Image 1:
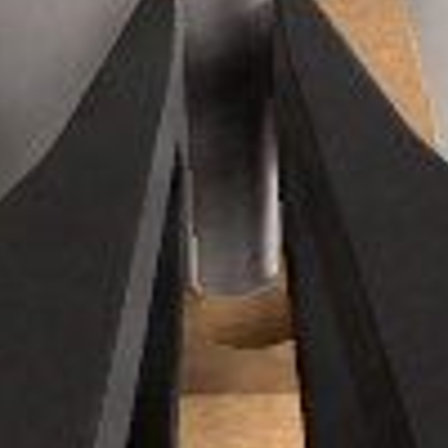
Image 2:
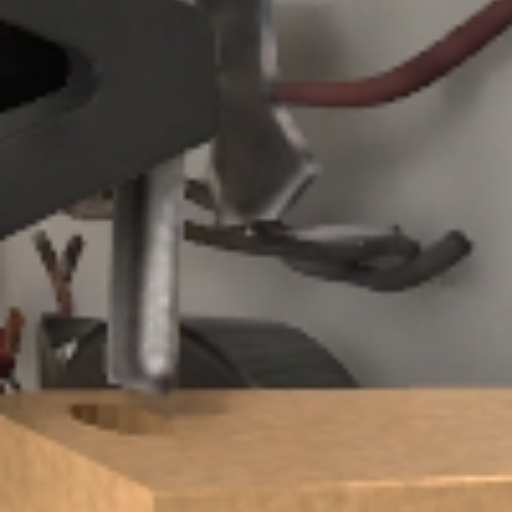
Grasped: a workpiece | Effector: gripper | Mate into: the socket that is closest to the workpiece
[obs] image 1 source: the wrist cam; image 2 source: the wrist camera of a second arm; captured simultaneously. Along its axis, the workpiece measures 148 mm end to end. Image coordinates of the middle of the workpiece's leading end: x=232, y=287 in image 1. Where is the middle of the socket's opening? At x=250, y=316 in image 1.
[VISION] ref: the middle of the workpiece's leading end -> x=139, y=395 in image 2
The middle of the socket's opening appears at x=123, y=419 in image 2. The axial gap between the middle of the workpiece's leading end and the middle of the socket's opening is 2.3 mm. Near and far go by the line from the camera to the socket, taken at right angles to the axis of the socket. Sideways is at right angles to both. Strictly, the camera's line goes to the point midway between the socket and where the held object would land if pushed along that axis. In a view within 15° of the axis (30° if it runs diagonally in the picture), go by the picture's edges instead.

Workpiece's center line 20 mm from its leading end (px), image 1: x=228, y=179
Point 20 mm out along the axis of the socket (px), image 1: x=250, y=217
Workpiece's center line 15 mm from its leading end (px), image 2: x=145, y=271
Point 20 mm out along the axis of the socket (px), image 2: x=123, y=252
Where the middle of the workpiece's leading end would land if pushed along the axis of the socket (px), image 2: x=139, y=414
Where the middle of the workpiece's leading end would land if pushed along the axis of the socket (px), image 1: x=232, y=298

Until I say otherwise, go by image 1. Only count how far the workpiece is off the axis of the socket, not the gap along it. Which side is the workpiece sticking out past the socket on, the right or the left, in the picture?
left

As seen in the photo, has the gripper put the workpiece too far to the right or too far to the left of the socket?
It has put it too far to the left.

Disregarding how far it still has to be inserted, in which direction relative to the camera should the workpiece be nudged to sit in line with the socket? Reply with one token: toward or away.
toward

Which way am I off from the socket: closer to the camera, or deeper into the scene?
Deeper into the scene.

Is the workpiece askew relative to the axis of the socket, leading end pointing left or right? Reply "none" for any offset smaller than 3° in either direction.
none

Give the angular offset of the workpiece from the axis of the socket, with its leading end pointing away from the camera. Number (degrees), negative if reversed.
-3

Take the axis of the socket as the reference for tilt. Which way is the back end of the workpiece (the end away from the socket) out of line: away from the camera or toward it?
Away from the camera

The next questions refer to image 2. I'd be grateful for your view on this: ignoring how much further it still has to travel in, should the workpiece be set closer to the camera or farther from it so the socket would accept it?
closer

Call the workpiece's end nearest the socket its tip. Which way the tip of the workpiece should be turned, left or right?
It should be turned to the right.

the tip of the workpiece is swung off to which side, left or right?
left
